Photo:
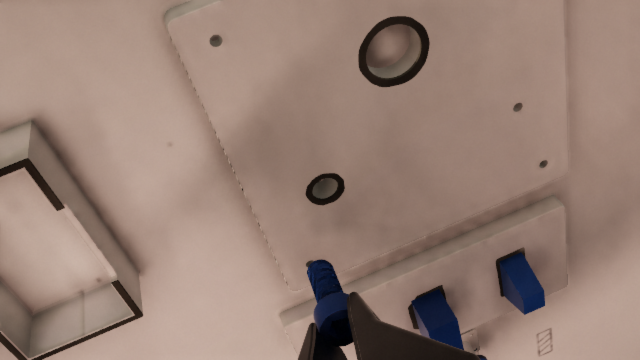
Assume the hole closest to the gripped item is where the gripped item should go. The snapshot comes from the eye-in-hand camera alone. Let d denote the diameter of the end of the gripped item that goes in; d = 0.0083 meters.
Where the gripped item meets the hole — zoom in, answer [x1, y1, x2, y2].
[210, 130, 430, 350]
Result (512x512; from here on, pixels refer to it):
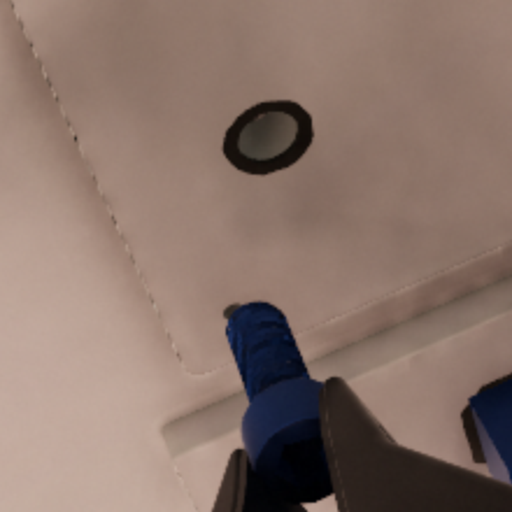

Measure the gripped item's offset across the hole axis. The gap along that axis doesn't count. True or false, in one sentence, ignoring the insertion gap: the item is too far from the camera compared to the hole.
True, it is too far from the camera.

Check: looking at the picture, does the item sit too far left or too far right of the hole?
Too far left

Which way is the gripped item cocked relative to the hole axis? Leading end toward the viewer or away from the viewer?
Away

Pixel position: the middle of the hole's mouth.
[268, 137]

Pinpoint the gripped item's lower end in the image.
[256, 326]

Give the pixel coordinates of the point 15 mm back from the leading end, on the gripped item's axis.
[282, 394]

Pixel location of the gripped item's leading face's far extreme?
[267, 349]

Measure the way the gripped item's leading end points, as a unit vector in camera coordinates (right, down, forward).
[-0.22, -0.44, 0.87]

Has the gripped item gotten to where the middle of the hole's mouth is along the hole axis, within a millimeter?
No

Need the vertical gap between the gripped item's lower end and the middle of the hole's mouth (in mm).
19.2

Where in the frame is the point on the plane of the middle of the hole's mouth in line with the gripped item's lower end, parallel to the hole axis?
[217, 236]

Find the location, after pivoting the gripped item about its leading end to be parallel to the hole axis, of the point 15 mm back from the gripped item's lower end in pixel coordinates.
[290, 407]
